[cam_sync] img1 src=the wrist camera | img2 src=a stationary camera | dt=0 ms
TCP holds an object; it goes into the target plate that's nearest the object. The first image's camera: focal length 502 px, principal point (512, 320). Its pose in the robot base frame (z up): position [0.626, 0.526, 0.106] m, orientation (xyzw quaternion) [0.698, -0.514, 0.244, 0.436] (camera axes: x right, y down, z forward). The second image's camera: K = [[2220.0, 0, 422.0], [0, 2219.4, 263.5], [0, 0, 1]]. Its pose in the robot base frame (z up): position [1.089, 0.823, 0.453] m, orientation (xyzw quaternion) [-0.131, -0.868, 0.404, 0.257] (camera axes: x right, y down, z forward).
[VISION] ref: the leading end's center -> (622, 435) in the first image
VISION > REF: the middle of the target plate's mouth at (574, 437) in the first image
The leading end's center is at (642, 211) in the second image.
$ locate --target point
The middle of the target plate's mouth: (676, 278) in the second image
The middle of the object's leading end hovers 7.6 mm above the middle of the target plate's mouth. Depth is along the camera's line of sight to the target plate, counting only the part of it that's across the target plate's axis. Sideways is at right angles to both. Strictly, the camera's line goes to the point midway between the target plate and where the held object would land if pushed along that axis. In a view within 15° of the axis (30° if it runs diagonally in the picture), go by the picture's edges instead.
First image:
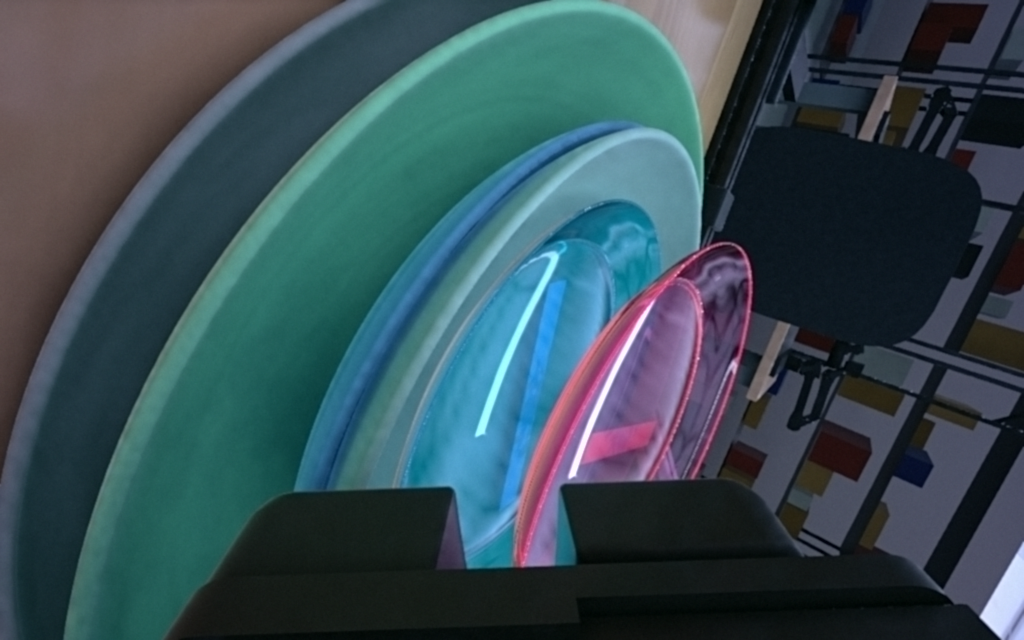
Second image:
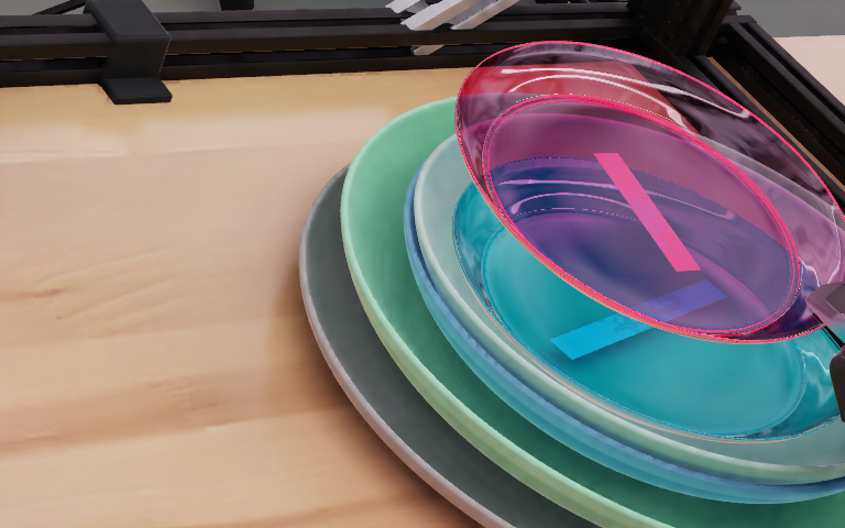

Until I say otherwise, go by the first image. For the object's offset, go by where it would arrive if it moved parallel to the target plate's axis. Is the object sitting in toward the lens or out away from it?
out

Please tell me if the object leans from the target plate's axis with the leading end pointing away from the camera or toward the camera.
Away

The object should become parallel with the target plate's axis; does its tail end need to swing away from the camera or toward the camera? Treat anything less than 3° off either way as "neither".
Away

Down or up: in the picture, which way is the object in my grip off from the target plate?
up

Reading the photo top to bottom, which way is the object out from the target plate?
Toward the top
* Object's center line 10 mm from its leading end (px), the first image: (646, 448)
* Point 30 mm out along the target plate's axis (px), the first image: (657, 483)
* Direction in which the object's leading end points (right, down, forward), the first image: [-0.75, -0.34, 0.57]
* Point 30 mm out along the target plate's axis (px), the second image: (711, 212)
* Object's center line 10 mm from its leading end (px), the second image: (654, 191)
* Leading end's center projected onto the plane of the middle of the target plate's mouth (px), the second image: (633, 228)
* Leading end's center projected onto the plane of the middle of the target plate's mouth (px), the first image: (605, 426)

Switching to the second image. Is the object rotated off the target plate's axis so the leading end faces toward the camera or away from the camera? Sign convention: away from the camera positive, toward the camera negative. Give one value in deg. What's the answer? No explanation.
4

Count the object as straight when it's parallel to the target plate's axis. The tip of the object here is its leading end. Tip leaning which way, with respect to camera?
Away from the camera.
